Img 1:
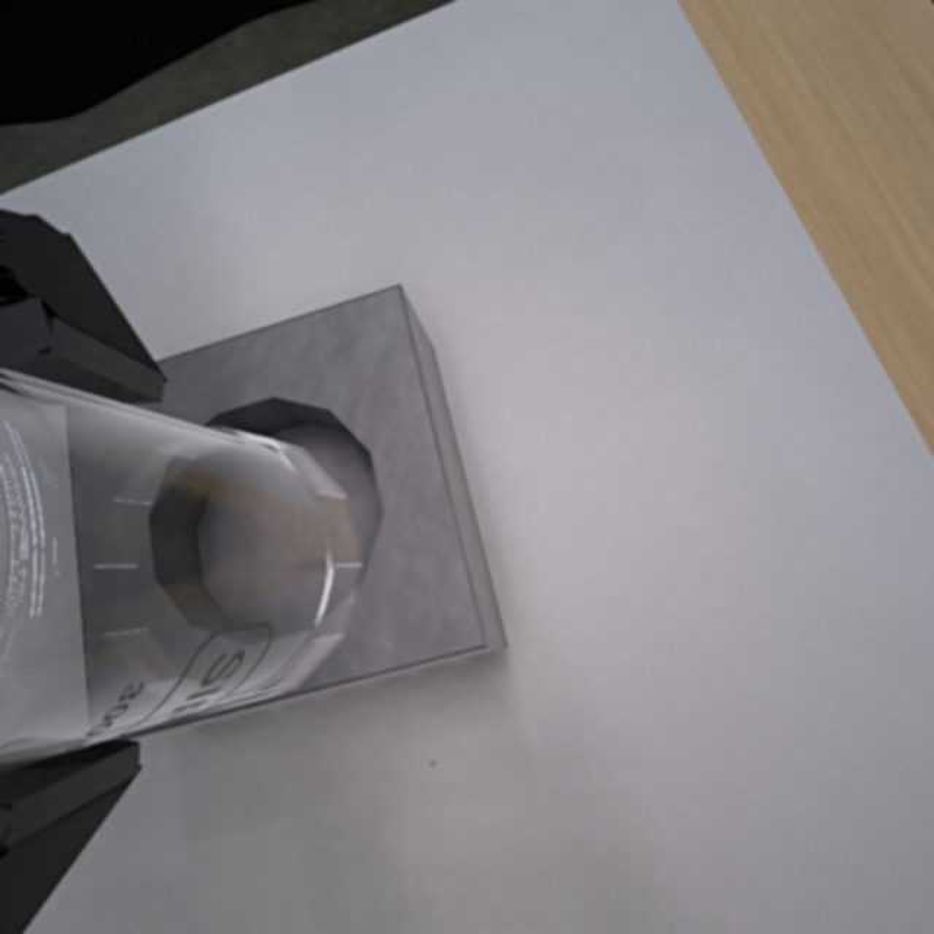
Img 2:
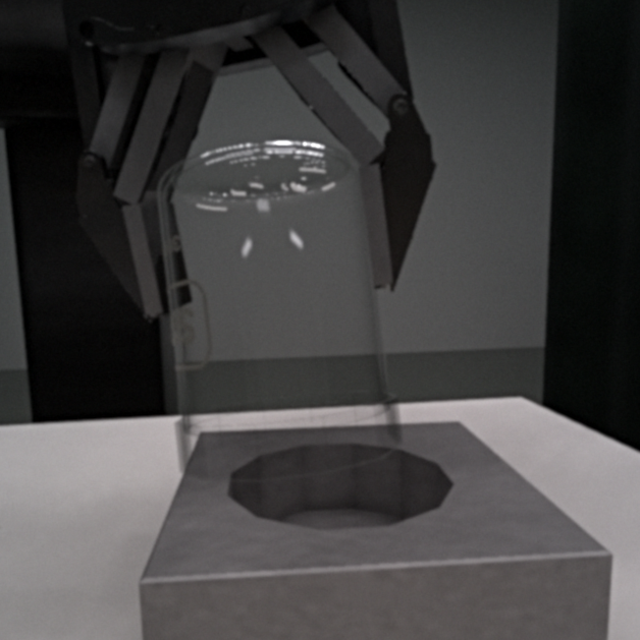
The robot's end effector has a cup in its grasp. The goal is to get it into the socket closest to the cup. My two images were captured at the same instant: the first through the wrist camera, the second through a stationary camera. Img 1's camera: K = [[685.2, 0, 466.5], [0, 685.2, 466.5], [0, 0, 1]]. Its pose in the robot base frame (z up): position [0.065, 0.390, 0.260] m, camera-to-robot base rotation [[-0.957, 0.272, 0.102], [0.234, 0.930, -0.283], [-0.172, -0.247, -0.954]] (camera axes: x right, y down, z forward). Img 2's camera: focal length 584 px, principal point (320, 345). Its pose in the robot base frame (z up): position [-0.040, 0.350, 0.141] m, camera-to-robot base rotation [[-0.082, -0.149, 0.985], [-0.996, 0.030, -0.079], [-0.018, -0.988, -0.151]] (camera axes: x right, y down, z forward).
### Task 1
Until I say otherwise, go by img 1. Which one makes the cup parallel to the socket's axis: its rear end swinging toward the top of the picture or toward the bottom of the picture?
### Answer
up
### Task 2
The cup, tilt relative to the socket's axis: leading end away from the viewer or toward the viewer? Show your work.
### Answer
Leading end at (243, 565)
50 mm back along its center line: (108, 566)
If it were straight, that would be at (134, 540)
The difference has a component of 16.4 px away from the viewer
At about 3.91 px/mm, that's 16.4 / 3.91 = 4.2 mm
Its rear end leans asin(4.2 / 50) = 5° that way, so its leading end points toward the viewer
Answer: toward
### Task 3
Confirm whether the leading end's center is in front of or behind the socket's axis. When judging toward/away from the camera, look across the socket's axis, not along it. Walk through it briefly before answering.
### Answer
Img 1: leading end at (243, 565), socket at (262, 515)
Img 2: leading end at (292, 452), socket at (338, 478)
Let g be the gap along the axis, d the offset away from img 1's camera, and s the offset downward in img 1
s ≈ 15.7 mm
In img 1 it looks -0.9 mm out along the axis: 0.48 g + 0.88 d - 0.07 s = -0.9
In img 2 it looks 8.7 mm out along the axis: 0.93 g + 0.33 d + 0.15 s = 8.7
Solving: g = 8.4 mm, d = -4.3 mm
Answer: in front
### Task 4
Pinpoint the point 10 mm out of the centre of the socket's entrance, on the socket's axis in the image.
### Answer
(246, 509)
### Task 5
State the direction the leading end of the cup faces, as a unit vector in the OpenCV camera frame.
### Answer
[0.29, 0.13, 0.95]
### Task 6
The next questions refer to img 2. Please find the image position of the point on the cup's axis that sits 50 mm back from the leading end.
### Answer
(276, 310)
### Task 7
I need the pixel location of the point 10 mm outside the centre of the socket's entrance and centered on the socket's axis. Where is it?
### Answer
(338, 450)
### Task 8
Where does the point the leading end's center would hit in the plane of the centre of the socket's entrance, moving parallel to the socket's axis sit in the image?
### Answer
(292, 475)
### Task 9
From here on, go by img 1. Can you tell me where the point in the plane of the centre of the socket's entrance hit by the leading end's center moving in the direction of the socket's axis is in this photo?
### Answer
(256, 568)
